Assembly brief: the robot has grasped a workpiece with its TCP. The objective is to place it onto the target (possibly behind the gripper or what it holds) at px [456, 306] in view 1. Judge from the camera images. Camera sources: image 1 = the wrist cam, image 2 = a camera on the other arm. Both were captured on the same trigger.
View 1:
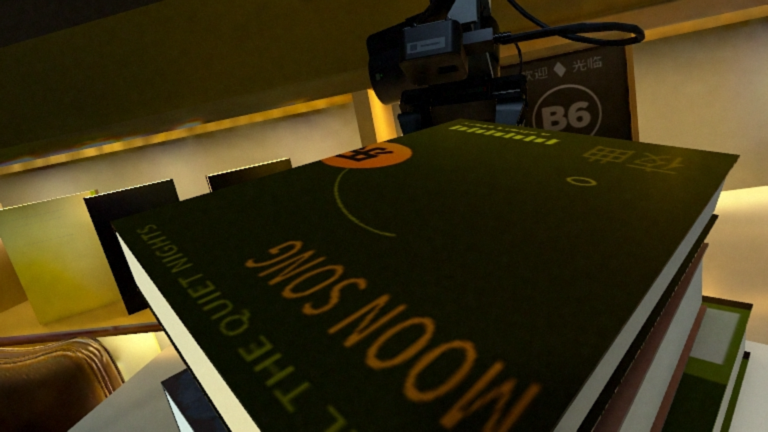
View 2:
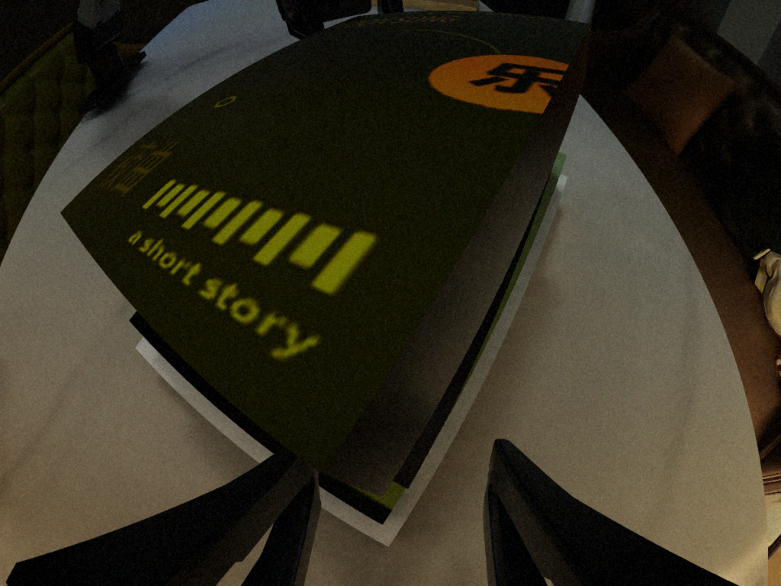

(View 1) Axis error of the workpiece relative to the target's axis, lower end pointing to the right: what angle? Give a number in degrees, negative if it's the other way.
-9
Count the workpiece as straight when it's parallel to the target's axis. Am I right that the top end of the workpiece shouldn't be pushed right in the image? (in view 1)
Yes
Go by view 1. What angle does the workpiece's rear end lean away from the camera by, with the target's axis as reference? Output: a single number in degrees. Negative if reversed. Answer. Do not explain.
-10
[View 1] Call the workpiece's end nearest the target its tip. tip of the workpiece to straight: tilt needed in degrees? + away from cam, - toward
-10°
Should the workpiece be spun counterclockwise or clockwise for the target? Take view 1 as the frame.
Counterclockwise
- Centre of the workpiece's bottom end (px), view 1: (452, 251)
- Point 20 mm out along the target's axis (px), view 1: (449, 266)
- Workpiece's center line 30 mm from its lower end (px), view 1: (454, 187)
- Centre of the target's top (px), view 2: (374, 175)
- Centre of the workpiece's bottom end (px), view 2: (367, 128)
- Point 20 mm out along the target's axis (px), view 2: (372, 141)
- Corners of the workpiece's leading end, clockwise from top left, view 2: (102, 261), (366, 54), (586, 74), (382, 496)
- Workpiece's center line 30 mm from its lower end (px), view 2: (351, 62)
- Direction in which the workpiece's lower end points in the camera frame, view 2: [0.17, 0.59, 0.79]
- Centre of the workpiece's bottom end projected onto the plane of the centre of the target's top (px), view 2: (369, 175)
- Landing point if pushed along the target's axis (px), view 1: (460, 306)
